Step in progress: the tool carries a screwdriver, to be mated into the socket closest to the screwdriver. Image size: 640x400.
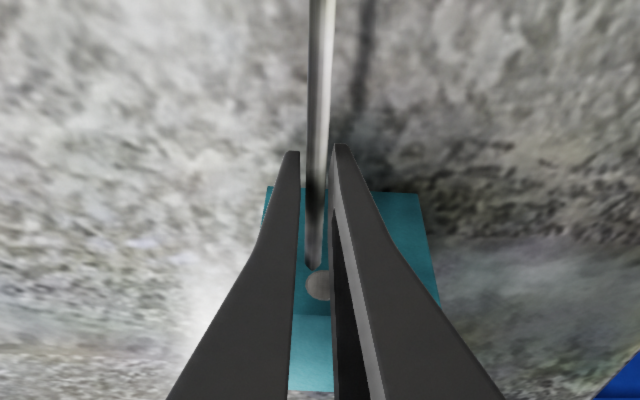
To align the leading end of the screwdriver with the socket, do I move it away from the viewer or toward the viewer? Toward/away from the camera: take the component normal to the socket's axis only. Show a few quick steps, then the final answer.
Leading end at [312, 270], socket at [324, 284]
Gap along the axis ≈ 5.2 mm
Pushed straight in, it lands at [311, 280]
Its miss has a component of 3.5 px away from the viewer
Scale that way ≈ 2.52 px/mm
Offset = 3.5 / 2.52 = 1.4 mm
Answer: Toward
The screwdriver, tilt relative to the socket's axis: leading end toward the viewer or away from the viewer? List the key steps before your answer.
If it were straight, the screwdriver would be seen about 40° from end-on
It's seen about 32° from end-on
Its rear end leans 40 - 32 = 8° toward the viewer, so its leading end points away from the viewer
Answer: Away
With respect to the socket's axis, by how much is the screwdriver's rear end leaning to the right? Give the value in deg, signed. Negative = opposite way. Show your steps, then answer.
Leading end at [312, 270]
50 mm back along its center line: [316, 151]
If it were straight, that would be at [319, 134]
The difference has a component of 1.5 px to the left
At about 4.29 px/mm, that's 1.5 / 4.29 = 0.3 mm
Its rear end leans asin(0.3 / 50) = 0° that way
Answer: 0
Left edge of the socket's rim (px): [307, 283]
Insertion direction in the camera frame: [-0.05, 0.75, 0.66]
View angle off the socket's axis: 38°
